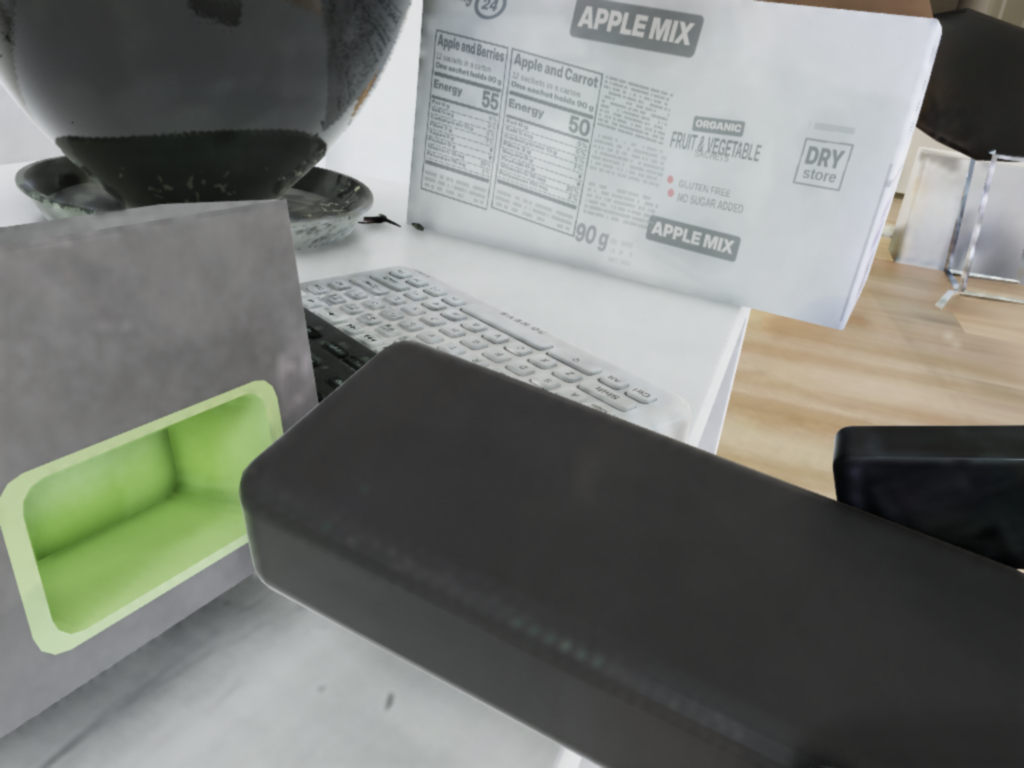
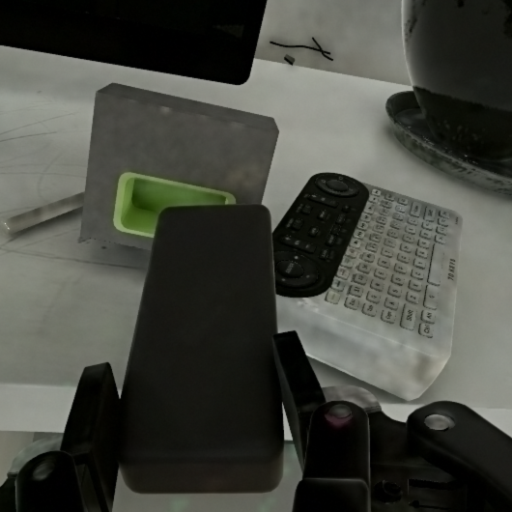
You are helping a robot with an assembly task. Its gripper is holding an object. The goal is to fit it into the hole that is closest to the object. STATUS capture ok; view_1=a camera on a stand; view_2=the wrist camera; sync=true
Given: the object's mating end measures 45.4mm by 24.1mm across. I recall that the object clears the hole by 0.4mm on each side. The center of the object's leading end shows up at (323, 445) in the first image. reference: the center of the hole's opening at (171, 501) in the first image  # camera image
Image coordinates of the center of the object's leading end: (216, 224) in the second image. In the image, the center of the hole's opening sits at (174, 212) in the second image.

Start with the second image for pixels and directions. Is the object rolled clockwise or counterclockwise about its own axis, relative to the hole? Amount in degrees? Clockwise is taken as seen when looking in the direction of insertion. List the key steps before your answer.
Across its leading end, its midline runs from (167, 225) to (265, 222)
Matched to the hole, that would run from (167, 215) to (263, 232)
So it's rolled about 15° counterclockwise
Answer: Counterclockwise, 15 deg
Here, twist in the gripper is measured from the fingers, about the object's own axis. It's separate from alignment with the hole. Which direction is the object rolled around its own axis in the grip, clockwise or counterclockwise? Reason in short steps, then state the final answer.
Across its leading end, its midline runs from (167, 225) to (265, 222)
Square in the fingers, that would run from (167, 227) to (265, 220)
So it's rolled about 3° clockwise
Answer: Clockwise
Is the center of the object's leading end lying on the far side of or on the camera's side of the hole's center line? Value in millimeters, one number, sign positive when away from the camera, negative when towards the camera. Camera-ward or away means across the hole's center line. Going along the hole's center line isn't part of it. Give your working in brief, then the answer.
The second image: leading end at (216, 224), hole at (174, 212)
The first image: leading end at (323, 445), hole at (171, 501)
Let g be the gap along the axis, d the offset away from the second image's camera, and s the offset to the right in the second image
s ≈ 18.7 mm
In the second image it looks -0.3 mm out along the axis: 0.35 g + 0.93 d - 0.11 s = -0.3
In the first image it looks 20.8 mm out along the axis: 0.65 g + 0.43 d + 0.62 s = 20.8
Solving: g = 17.2 mm, d = -4.6 mm
Answer: -4.6
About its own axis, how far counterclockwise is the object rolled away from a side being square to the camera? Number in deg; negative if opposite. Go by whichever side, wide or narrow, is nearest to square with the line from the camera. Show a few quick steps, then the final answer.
Across its leading end, its midline runs from (167, 225) to (265, 222)
Square to the camera, that would run from (167, 220) to (265, 227)
So it's rolled about 7° counterclockwise
Answer: 7
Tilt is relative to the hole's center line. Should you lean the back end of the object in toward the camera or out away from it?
toward
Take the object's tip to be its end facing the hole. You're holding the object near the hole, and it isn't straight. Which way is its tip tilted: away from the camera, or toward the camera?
toward
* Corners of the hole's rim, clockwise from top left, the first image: (15, 488), (262, 387), (284, 511), (59, 645)
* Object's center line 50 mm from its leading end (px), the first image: (591, 566)
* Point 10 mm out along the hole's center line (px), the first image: (214, 511)
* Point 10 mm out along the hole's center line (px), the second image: (171, 220)
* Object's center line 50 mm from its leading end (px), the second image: (210, 312)
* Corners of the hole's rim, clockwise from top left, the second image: (126, 175), (230, 196), (218, 247), (119, 227)
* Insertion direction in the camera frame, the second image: [0.01, -0.41, 0.91]
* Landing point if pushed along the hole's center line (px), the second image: (217, 210)
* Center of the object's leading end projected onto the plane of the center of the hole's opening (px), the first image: (251, 434)
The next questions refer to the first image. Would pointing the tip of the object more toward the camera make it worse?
Yes
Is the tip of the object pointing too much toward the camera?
Yes
